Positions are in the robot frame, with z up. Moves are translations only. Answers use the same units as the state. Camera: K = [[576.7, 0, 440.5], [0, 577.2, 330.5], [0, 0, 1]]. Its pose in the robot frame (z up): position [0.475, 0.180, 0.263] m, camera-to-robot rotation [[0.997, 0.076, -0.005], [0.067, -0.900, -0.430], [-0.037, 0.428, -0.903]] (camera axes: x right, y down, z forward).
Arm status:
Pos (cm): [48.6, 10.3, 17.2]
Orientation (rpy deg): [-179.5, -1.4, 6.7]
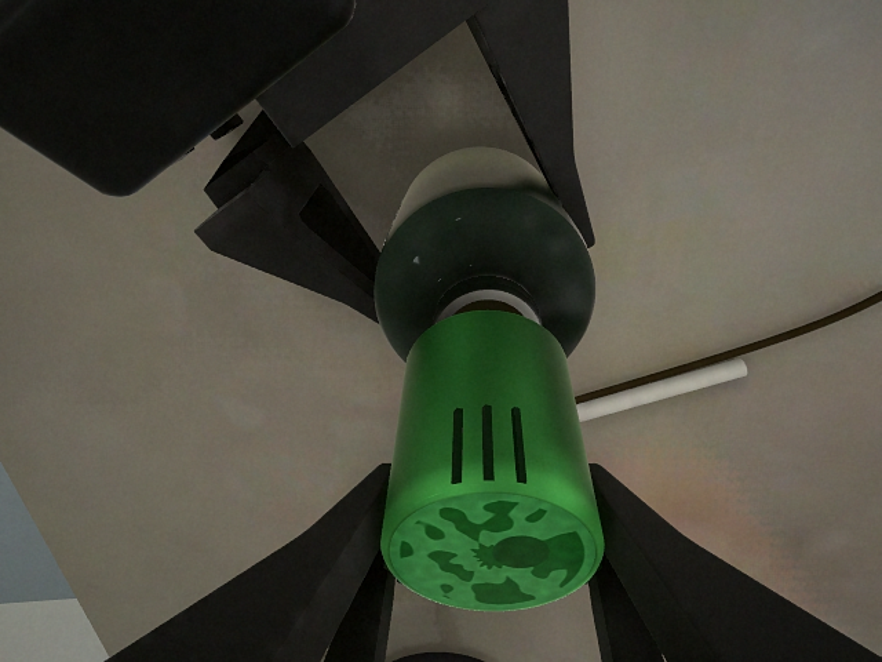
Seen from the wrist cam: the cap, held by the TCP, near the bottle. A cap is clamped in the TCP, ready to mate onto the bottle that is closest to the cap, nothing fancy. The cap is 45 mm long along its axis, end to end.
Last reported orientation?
[-179.5, -1.4, 6.7]
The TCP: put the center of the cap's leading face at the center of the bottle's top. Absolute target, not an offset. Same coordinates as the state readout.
[48.6, 10.9, 16.7]
